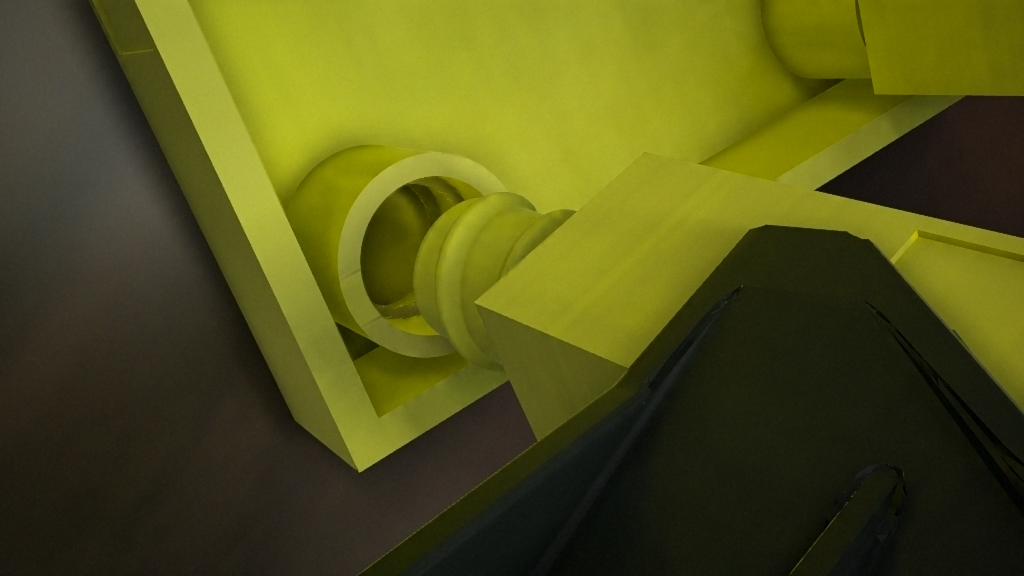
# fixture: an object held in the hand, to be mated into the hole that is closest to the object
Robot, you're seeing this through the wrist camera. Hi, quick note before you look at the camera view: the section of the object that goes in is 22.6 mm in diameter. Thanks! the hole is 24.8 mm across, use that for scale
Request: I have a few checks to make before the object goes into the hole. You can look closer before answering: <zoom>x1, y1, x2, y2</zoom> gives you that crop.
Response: <zoom>210, 56, 730, 576</zoom>
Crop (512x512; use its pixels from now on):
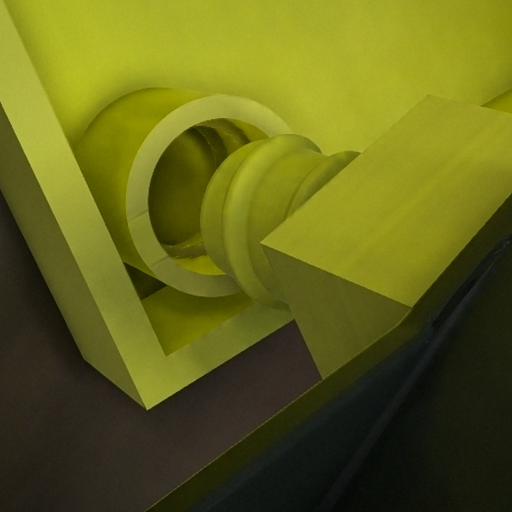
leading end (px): (256, 208)
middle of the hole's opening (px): (221, 197)
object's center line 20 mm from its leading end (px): (354, 247)
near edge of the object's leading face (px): (201, 192)
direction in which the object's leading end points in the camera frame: [-0.66, -0.26, 0.71]
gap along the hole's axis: 16.5 mm
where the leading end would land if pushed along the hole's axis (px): (206, 193)
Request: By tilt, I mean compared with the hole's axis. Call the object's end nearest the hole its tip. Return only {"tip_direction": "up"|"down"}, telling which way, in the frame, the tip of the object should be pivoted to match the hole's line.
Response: {"tip_direction": "down"}
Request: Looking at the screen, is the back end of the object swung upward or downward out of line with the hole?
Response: downward
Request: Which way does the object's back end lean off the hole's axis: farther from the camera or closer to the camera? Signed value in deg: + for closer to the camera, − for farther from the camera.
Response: -13
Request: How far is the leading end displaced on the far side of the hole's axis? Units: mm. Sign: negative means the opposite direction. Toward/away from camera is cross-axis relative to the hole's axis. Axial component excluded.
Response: -2.8
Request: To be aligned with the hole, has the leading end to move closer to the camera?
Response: no
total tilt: 14 degrees
